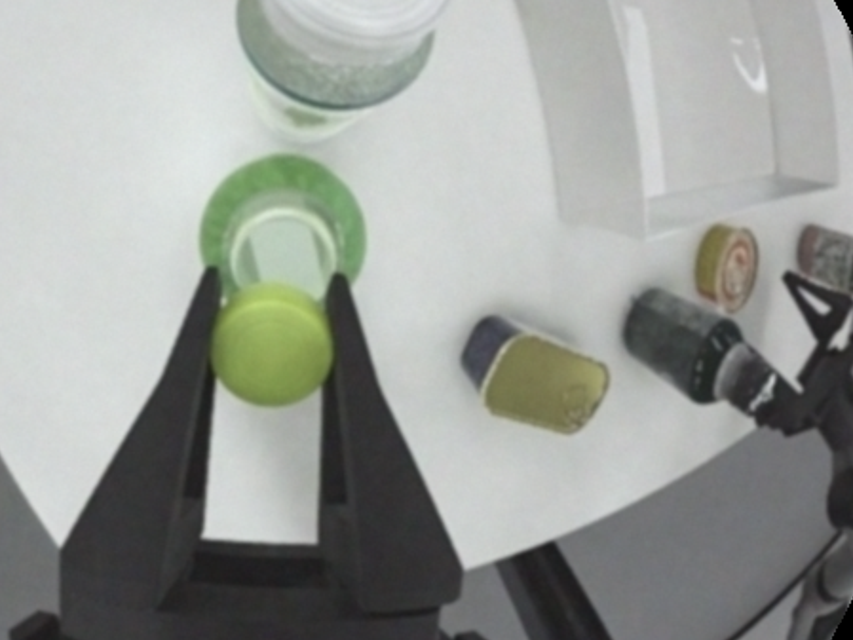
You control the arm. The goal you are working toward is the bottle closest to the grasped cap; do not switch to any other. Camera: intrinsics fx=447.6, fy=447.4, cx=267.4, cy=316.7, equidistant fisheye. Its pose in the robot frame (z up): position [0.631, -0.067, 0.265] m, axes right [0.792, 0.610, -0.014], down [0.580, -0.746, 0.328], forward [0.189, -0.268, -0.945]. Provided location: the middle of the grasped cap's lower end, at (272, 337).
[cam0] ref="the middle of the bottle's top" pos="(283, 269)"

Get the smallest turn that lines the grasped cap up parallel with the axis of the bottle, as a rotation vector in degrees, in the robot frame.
[-1, 0, 0]
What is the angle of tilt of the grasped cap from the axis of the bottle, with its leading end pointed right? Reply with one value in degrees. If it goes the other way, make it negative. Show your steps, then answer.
Leading end at (272, 337)
10 mm back along its center line: (271, 353)
If it were straight, that would be at (271, 352)
The difference has a component of 0.7 px left
At about 4.2 px/mm, that's 0.7 / 4.2 = 0.2 mm
Its back end leans asin(0.2 / 10) = 1° that way, so its leading end points right
So: 1
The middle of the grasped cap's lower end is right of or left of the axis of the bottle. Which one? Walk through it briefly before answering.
Leading end at (272, 337), bottle at (283, 269)
Gap along the axis ≈ 7.4 mm
Pushed straight on, it lands at (272, 327)
Its miss has a component of 12.8 px left
Scale that way ≈ 3.72 px/mm
Offset = 12.8 / 3.72 = 3.4 mm
So: Left
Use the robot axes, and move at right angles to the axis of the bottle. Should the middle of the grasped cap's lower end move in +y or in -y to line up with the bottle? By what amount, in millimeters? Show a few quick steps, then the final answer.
Move right ≈ 3.4 mm, along [0.77, 0.63, 0.00]
Move away from the camera ≈ -16.3 mm, along [0.63, -0.77, 0.00]
y: 3.4 × 0.63 + -16.3 × -0.77 = 14.7 mm
So: +y, 14.7 mm
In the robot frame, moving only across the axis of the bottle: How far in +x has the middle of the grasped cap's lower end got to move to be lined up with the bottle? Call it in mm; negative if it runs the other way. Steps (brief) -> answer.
Move right ≈ 3.4 mm, along [0.77, 0.63, 0.00]
Move away from the camera ≈ -16.3 mm, along [0.63, -0.77, 0.00]
x: 3.4 × 0.77 + -16.3 × 0.63 = -7.7 mm
So: -7.7
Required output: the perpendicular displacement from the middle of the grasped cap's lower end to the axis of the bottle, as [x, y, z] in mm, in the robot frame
[-7.7, 14.8, 0.0]
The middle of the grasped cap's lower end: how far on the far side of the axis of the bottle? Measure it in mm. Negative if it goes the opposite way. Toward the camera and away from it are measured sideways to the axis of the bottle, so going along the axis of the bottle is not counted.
16.3
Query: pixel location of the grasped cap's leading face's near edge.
(270, 280)
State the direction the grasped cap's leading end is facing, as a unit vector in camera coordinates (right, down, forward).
[0.03, -0.34, 0.94]
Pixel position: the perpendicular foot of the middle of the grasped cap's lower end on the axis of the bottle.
(284, 275)
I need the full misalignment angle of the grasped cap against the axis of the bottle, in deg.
1°
